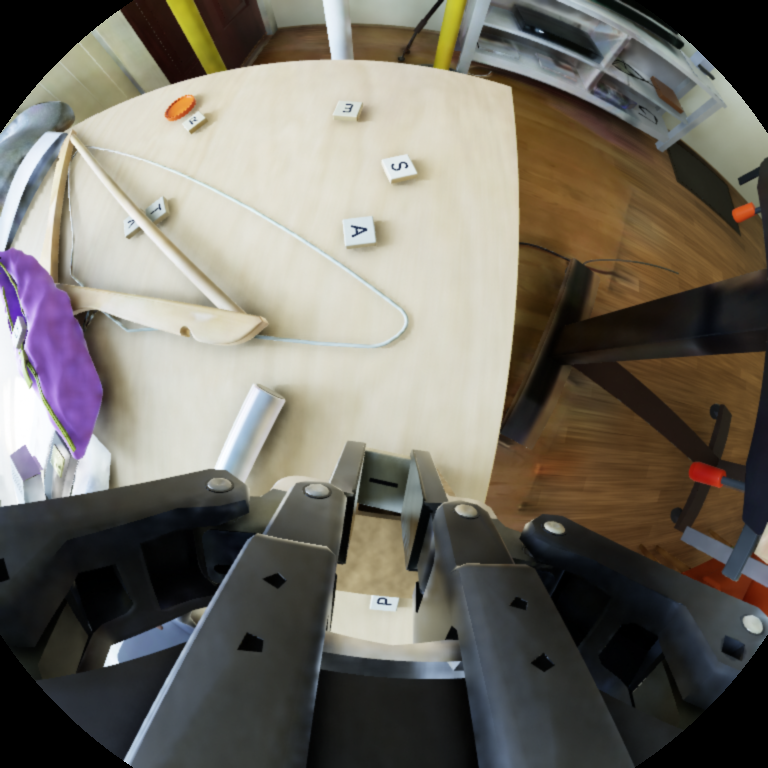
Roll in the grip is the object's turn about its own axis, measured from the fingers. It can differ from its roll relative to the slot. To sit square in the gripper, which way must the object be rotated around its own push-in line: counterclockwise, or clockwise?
It must be rotated counterclockwise, by 14 degrees.
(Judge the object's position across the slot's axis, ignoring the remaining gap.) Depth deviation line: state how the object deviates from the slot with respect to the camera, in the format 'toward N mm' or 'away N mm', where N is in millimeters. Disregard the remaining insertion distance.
toward 2.9 mm
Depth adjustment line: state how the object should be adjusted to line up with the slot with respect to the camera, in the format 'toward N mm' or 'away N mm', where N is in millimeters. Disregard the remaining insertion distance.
away 2.9 mm
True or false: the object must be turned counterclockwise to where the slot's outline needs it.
True
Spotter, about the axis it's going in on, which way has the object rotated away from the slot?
Clockwise
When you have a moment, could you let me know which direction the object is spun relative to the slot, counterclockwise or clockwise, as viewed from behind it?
Clockwise
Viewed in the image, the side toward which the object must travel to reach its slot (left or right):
Right
